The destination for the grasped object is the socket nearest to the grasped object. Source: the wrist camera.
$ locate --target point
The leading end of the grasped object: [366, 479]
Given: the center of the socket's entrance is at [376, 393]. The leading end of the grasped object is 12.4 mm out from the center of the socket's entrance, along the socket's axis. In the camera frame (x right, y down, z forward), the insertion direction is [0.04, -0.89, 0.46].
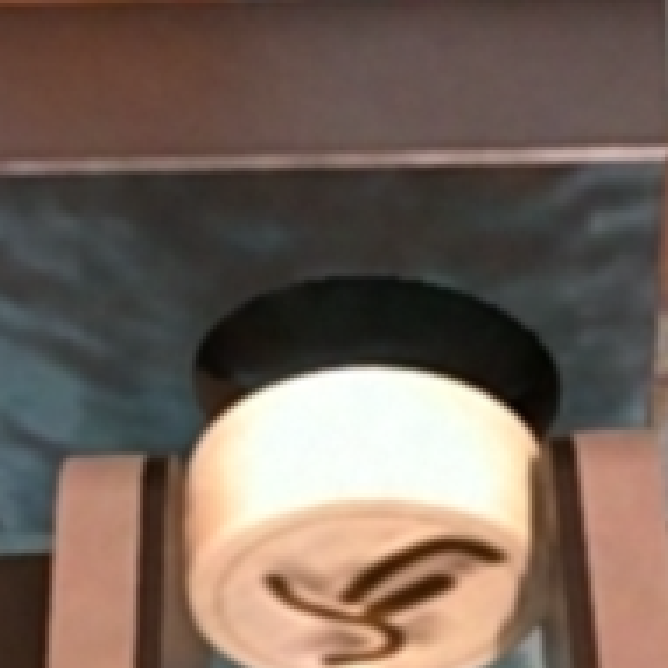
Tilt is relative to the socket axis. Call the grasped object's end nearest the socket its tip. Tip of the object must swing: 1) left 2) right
2
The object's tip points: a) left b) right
a
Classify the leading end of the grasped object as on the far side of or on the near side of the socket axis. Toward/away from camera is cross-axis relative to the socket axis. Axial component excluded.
near side
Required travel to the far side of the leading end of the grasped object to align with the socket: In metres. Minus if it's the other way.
0.007
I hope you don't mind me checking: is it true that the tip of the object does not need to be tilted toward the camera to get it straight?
No
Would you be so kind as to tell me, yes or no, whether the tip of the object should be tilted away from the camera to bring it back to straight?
No
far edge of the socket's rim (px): [370, 491]
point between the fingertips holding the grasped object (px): [371, 602]
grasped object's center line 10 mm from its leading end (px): [370, 601]
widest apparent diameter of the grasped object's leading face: 358 px
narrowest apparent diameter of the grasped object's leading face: 217 px
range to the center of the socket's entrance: 13.8 cm
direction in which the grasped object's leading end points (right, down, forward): [-0.04, -0.85, 0.53]
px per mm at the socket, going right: 13.3
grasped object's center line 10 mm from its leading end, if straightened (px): [358, 607]
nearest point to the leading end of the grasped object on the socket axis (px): [368, 534]
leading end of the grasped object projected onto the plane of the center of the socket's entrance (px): [374, 334]
